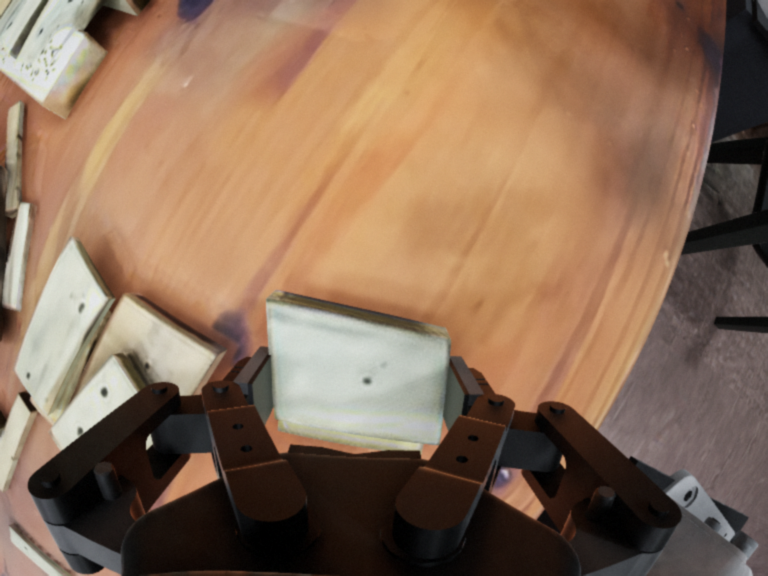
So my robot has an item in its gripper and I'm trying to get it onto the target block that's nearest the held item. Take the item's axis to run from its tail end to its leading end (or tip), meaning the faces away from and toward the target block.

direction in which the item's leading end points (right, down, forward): [-0.04, -0.15, 0.99]
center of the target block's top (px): (355, 405)
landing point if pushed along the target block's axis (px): (359, 361)
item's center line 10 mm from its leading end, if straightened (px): (358, 371)
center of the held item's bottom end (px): (359, 364)
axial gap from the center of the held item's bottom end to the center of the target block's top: 7.1 mm
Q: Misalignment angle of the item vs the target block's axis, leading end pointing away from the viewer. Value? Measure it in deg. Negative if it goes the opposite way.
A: -6.9
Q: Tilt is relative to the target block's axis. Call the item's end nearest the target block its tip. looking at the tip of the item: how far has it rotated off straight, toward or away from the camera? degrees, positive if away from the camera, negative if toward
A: -6.9°
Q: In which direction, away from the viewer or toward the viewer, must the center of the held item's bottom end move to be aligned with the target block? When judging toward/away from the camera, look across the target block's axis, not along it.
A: away
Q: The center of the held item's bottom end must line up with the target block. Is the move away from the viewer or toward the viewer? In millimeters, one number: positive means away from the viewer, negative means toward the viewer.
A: 19.8
